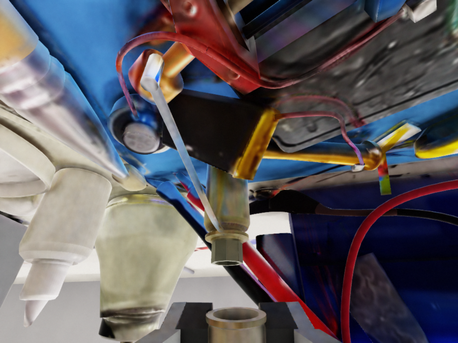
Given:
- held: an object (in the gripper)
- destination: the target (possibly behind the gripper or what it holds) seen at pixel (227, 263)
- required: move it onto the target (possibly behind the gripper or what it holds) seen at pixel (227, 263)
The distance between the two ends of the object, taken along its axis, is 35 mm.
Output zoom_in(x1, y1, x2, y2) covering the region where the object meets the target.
zoom_in(170, 203, 310, 343)
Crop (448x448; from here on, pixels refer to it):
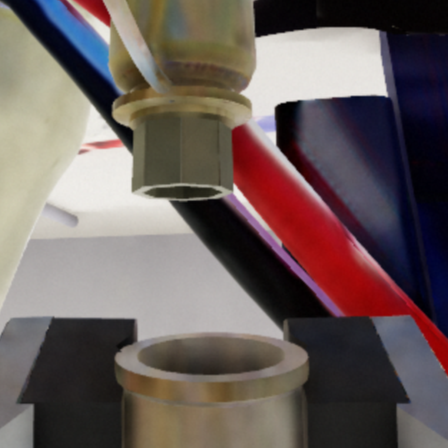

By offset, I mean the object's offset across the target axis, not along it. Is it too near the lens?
Yes

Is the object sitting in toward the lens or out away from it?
in

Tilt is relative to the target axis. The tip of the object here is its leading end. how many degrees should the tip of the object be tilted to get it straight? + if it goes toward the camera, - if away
-10°

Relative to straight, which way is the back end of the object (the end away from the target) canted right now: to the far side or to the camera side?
Far side

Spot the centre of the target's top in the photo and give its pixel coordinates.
(182, 192)

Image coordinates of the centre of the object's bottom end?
(211, 353)

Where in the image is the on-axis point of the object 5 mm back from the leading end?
(212, 413)

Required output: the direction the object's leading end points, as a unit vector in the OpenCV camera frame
[-0.01, -0.93, 0.38]

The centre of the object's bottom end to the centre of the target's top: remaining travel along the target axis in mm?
17.5 mm

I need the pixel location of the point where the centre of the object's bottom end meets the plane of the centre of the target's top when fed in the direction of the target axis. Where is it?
(207, 172)

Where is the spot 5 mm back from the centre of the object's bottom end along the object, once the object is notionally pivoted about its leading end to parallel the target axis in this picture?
(212, 415)
